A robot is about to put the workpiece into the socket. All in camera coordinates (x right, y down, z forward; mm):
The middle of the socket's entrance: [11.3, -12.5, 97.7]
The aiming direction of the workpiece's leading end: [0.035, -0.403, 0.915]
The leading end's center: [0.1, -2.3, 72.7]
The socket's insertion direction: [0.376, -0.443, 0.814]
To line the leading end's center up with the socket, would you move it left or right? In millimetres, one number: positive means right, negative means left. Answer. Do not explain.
0.4

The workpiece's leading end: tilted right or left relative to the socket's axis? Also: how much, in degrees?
Left, 20 degrees

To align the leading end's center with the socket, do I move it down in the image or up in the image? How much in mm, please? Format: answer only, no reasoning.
Down, 3.1 mm

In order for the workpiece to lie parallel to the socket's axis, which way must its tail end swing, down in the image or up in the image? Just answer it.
Down
